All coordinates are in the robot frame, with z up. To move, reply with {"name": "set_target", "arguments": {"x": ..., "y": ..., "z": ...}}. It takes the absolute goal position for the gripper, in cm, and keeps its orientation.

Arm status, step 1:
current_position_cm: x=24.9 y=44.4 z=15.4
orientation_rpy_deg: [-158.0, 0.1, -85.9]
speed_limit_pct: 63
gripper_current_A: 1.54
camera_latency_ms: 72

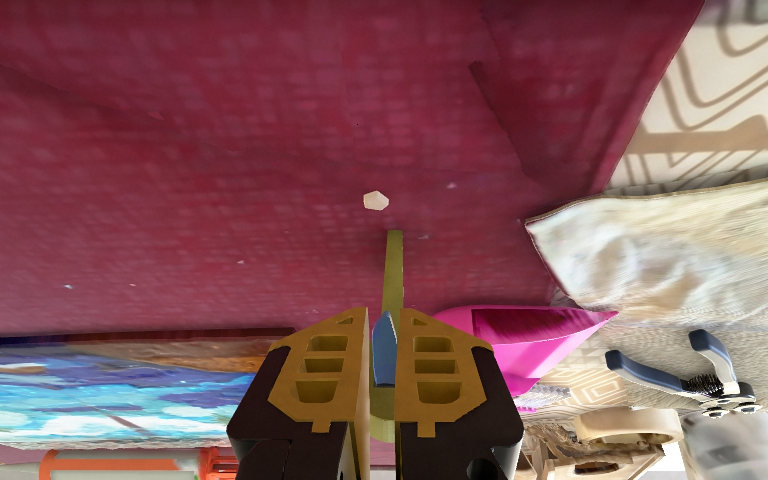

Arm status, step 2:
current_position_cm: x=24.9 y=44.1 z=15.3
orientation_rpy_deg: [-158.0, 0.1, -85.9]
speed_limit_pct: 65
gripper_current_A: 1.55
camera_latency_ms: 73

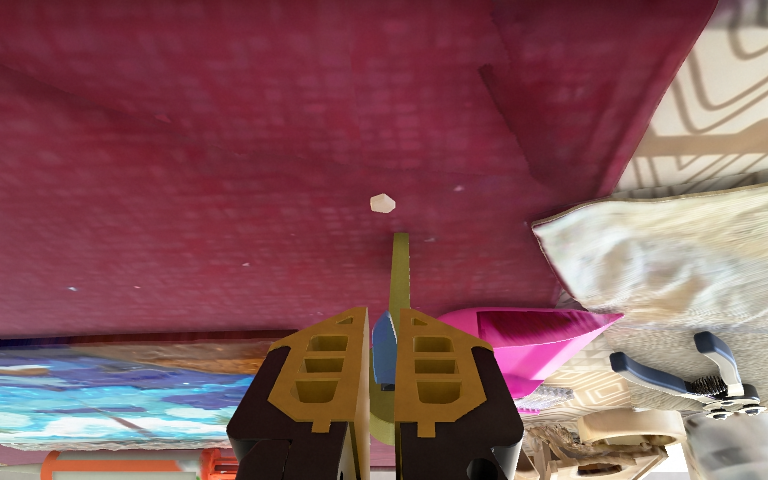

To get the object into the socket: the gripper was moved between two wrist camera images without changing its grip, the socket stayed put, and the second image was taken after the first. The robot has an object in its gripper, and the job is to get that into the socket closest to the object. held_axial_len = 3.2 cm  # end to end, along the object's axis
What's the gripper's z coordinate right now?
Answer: 15.3
